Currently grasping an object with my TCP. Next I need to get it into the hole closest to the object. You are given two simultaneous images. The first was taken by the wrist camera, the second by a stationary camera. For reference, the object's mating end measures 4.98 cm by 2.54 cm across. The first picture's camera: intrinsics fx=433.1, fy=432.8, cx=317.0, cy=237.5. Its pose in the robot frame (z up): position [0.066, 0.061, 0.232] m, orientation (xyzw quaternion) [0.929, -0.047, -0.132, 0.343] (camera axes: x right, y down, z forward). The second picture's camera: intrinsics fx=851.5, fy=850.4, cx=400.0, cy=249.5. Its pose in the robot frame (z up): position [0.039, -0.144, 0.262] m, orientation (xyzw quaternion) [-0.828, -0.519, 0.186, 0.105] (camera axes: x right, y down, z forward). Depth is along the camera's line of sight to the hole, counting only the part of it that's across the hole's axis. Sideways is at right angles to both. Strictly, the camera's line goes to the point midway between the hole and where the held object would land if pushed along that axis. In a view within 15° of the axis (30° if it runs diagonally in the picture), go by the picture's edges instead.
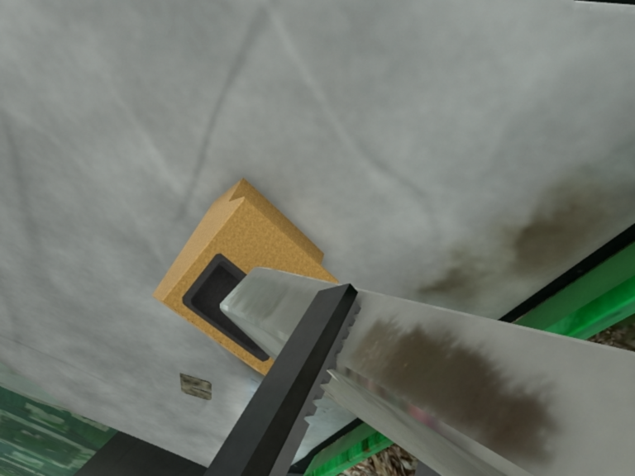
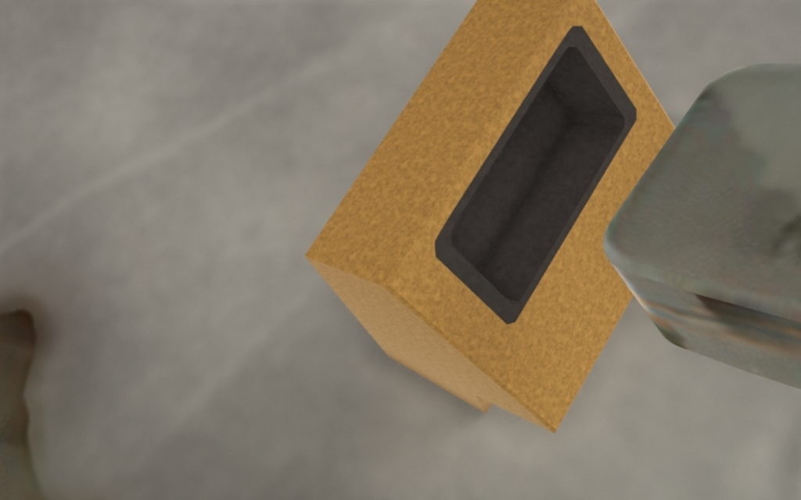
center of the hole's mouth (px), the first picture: (242, 309)
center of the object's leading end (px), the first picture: (266, 316)
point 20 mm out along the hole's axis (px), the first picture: (255, 313)
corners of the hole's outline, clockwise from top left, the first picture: (221, 259), (290, 314), (262, 356), (188, 302)
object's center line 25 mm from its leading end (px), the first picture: (287, 327)
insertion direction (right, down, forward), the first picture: [-0.50, 0.04, 0.86]
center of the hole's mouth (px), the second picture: (543, 175)
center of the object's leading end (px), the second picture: (679, 198)
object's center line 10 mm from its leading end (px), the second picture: (725, 204)
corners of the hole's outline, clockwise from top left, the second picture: (571, 39), (627, 122), (515, 308), (445, 238)
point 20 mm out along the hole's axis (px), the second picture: (616, 188)
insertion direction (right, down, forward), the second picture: [-0.61, -0.20, 0.76]
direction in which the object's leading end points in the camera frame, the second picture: [-0.57, -0.16, 0.81]
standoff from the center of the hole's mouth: 35 mm
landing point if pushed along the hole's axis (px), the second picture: (543, 174)
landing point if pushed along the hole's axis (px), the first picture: (241, 309)
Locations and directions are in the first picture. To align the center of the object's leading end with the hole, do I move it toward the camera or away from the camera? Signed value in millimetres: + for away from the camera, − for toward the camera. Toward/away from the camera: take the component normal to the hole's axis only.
0
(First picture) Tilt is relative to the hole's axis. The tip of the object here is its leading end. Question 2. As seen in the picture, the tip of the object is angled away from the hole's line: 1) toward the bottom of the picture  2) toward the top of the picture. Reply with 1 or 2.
2
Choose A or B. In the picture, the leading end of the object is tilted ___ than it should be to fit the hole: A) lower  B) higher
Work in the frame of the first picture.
B
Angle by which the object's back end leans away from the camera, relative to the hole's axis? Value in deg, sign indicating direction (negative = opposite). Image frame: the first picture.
-1
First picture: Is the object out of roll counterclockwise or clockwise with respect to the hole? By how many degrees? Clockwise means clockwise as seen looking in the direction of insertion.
6 deg clockwise
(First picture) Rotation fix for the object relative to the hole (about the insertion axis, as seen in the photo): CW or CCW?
CCW
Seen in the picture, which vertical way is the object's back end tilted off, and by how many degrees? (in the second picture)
Up, 2°
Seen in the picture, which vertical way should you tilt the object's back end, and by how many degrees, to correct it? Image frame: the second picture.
Down, 2°
